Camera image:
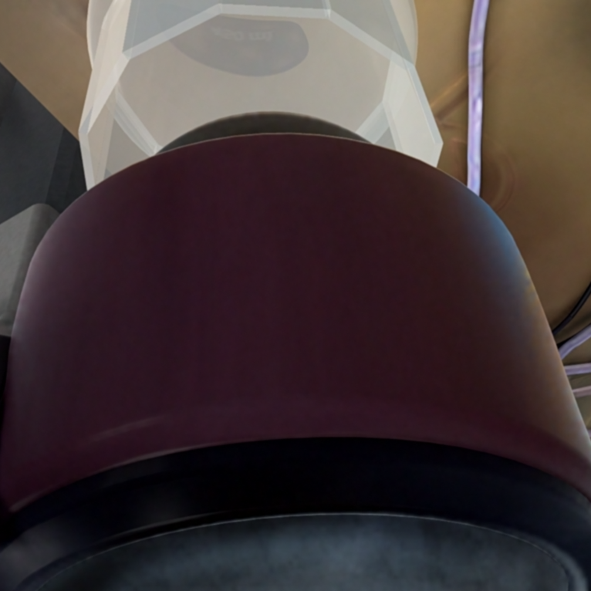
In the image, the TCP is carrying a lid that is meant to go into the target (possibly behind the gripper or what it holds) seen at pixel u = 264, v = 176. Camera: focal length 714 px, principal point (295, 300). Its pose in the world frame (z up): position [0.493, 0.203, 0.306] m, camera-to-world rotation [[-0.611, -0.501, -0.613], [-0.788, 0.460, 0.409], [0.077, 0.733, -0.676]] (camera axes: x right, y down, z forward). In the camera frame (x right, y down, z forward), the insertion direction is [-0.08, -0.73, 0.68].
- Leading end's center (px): (270, 225)
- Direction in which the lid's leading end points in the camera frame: [-0.07, -0.74, 0.67]
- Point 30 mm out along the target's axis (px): (273, 304)
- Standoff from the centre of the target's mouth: 9.2 mm
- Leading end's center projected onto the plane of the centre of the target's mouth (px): (267, 190)

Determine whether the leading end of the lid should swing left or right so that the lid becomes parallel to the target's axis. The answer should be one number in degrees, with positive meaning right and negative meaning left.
-0.5

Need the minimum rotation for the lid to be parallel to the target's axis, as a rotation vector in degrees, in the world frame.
[1, 0, 0]

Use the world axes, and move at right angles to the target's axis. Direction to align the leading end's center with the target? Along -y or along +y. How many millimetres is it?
-y, 1.5 mm

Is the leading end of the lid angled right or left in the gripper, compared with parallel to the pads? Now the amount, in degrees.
Left, 0.8°

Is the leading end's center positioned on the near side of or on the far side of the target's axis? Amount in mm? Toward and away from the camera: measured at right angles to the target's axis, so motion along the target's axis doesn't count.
Far side, 3.1 mm

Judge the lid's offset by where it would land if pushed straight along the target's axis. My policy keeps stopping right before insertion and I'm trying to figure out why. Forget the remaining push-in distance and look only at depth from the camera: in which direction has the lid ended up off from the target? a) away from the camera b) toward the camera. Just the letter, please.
a

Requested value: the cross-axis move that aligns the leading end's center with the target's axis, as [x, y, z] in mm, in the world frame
[2.7, -1.5, 0.0]

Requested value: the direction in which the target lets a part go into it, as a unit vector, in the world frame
[0.00, 0.00, -1.00]
